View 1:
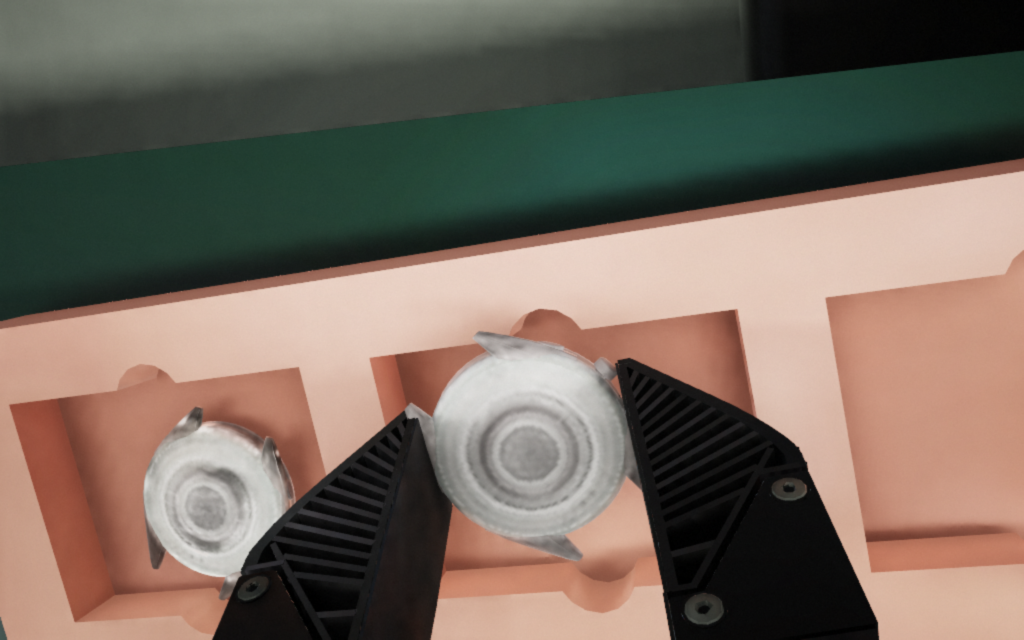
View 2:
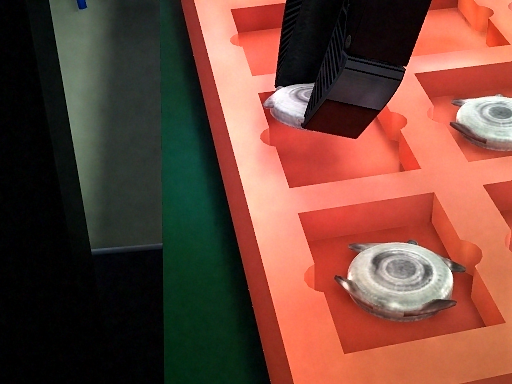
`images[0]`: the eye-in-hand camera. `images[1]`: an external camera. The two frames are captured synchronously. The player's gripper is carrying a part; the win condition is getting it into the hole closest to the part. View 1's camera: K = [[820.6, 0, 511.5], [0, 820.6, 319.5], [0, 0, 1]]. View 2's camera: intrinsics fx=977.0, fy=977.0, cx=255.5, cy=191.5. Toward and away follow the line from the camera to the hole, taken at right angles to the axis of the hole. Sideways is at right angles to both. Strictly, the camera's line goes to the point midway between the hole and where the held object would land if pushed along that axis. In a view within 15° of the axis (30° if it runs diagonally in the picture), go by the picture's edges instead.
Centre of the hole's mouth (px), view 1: (570, 463)
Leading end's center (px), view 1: (531, 434)
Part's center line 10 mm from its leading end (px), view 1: (529, 453)
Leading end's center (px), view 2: (314, 116)
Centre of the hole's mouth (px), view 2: (334, 129)
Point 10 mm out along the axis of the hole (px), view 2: (334, 111)
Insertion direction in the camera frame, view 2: [0.03, 0.81, 0.58]
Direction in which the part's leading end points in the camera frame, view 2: [-0.06, 0.89, 0.46]
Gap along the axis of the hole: 12.0 mm
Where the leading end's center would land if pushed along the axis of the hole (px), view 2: (314, 138)
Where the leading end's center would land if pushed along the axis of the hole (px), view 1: (540, 420)
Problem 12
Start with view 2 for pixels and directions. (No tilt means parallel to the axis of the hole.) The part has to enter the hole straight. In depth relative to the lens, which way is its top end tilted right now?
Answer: Away from the lens
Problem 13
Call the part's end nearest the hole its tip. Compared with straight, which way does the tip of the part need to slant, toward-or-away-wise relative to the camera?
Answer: Away from the camera
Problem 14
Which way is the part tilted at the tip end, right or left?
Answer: Left
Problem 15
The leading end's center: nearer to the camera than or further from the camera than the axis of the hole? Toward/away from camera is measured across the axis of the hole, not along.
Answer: Nearer
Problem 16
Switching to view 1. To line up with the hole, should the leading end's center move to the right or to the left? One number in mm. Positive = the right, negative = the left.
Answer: 10.6
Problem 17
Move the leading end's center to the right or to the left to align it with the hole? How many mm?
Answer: 10.6 mm right
